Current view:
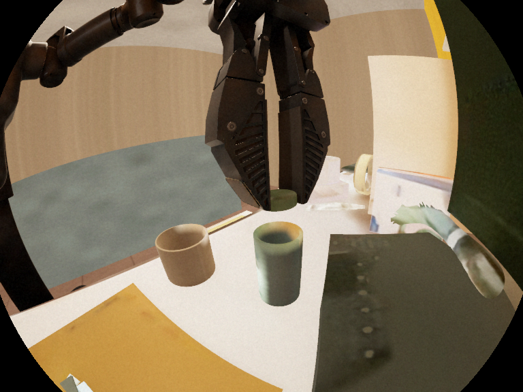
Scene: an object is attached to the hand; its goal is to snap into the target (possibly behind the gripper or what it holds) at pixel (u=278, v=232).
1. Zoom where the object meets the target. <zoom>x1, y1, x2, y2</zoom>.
<zoom>240, 170, 340, 270</zoom>
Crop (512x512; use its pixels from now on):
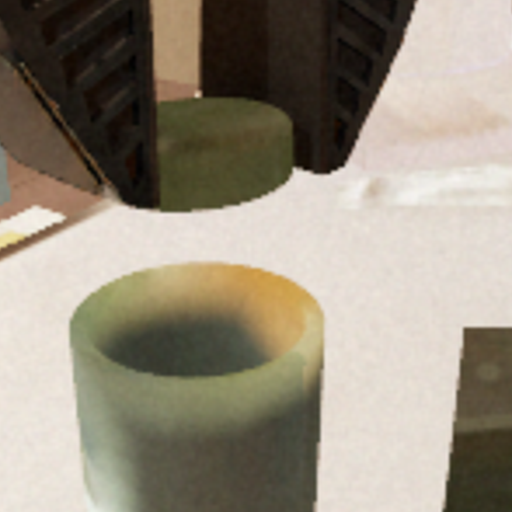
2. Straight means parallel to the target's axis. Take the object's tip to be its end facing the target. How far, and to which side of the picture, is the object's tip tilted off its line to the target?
2.0° to the right
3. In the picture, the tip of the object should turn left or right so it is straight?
left
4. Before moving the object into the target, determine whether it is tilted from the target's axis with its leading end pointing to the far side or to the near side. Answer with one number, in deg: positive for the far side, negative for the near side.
-1.2
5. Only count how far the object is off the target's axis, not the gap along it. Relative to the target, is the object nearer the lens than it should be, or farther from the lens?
Nearer
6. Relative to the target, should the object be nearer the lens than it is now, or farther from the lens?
Farther
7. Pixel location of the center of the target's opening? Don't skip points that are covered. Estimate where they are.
(196, 317)
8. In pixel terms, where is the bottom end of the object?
(194, 175)
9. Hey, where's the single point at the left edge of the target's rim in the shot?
(84, 320)
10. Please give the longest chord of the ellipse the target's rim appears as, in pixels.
224
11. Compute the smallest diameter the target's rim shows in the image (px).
110
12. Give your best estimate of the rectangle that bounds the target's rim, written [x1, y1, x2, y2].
[85, 267, 308, 378]
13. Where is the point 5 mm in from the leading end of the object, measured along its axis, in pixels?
(191, 138)
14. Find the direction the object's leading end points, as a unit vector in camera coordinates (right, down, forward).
[0.10, 0.95, 0.29]
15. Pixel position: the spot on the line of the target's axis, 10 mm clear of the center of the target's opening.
(194, 256)
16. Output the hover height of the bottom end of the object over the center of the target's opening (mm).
25.7
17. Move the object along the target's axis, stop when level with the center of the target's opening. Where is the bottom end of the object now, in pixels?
(200, 345)
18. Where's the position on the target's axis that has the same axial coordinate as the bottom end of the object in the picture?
(190, 154)
